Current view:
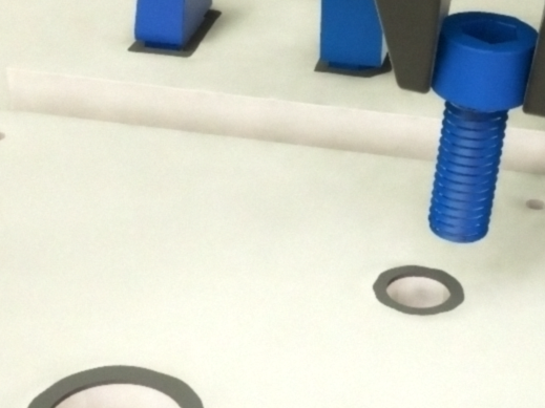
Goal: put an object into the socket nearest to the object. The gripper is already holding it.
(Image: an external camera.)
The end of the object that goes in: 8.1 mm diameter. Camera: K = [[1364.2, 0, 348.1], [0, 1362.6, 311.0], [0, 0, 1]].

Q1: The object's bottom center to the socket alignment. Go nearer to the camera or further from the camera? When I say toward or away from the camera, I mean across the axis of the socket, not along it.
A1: further
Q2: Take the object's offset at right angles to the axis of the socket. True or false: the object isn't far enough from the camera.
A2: True
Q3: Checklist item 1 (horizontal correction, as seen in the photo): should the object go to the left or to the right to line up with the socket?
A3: Left
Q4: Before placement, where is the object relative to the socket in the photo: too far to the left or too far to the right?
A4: It's too far to the right.
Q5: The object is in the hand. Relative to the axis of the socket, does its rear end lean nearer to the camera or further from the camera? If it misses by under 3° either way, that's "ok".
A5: ok
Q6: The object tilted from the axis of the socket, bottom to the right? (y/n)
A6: no
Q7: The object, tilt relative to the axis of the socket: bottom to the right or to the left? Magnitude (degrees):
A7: left, 3°
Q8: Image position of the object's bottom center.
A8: (457, 227)
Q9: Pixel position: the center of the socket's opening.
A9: (418, 289)
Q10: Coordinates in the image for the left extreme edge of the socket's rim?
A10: (386, 287)
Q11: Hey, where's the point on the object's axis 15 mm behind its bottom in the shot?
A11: (473, 126)
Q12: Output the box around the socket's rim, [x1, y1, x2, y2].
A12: [386, 272, 450, 307]
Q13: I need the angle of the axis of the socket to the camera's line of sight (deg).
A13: 57°
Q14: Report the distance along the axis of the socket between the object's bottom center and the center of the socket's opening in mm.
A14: 13.0 mm
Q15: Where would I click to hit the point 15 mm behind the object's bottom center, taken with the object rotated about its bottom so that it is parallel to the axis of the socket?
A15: (467, 125)
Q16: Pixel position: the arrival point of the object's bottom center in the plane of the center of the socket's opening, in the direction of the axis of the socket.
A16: (450, 307)
